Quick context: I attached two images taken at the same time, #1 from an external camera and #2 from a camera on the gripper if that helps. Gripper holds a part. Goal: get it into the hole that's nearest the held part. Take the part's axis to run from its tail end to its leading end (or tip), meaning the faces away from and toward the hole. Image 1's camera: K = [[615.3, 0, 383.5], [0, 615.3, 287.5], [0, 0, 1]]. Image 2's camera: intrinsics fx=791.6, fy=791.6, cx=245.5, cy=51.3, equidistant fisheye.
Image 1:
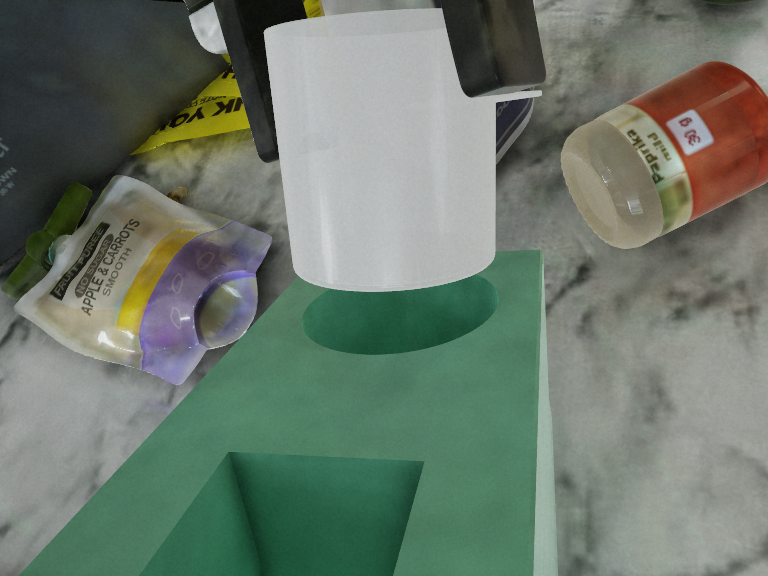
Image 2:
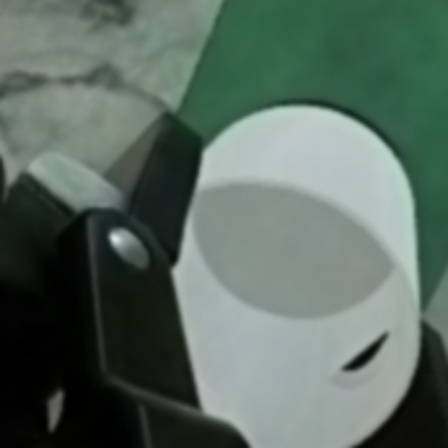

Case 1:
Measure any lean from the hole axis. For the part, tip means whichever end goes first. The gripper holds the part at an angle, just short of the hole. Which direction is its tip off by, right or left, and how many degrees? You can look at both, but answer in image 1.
Left, 4 degrees

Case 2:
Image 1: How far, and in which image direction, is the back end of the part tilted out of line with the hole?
4° to the right

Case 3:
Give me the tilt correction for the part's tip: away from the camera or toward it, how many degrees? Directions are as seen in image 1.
Away from the camera, 5°

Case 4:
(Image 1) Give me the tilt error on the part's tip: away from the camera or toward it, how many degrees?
Toward the camera, 5°

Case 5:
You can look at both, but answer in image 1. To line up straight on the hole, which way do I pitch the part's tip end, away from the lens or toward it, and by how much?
Away from the lens, 5°

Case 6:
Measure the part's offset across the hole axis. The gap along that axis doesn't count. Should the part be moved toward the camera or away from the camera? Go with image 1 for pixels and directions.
away from the camera

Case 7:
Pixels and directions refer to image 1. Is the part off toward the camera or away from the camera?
toward the camera
